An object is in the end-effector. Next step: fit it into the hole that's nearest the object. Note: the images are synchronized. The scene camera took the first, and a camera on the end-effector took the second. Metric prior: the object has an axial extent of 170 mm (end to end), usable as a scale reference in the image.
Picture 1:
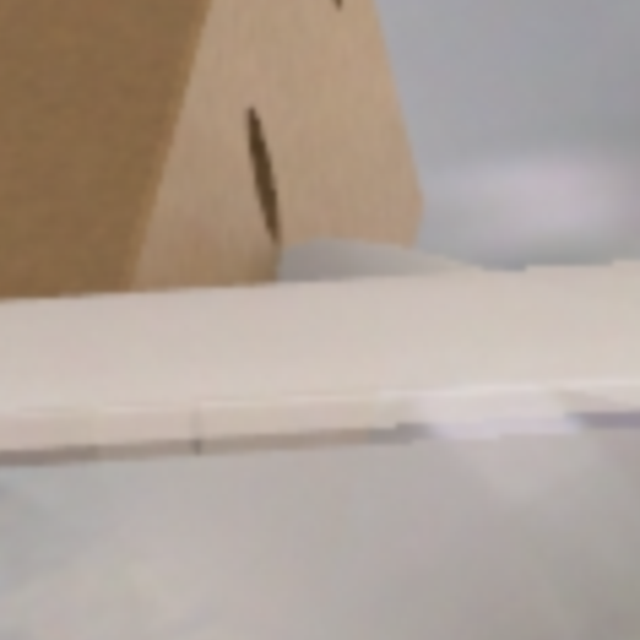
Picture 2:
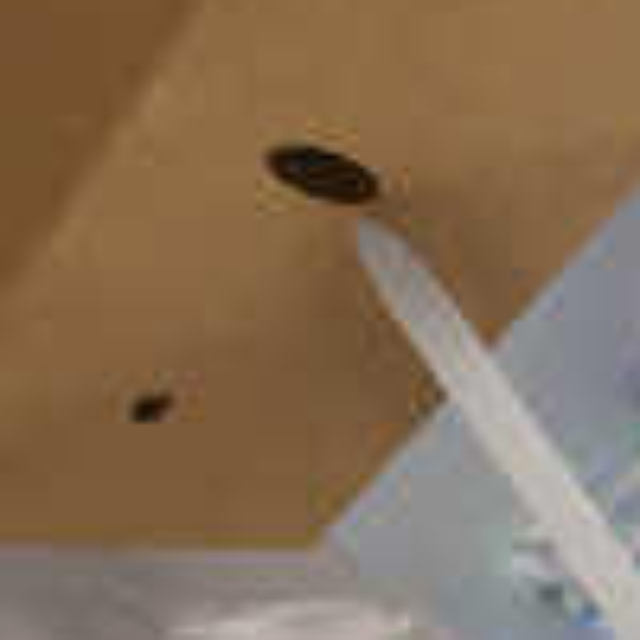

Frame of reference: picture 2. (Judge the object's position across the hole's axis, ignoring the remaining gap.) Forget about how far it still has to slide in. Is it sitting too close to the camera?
No
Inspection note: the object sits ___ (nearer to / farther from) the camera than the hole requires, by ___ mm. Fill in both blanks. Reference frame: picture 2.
Farther from, 5 mm
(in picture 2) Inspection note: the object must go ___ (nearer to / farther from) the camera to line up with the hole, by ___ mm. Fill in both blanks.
Nearer to, 5 mm
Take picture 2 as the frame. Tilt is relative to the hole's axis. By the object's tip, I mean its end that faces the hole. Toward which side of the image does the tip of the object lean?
Left
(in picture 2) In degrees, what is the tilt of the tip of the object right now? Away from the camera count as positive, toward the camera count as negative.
-17°
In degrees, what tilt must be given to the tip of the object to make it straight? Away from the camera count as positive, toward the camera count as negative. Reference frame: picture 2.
+17°
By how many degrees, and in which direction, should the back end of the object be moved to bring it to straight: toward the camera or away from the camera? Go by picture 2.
17°, toward the camera
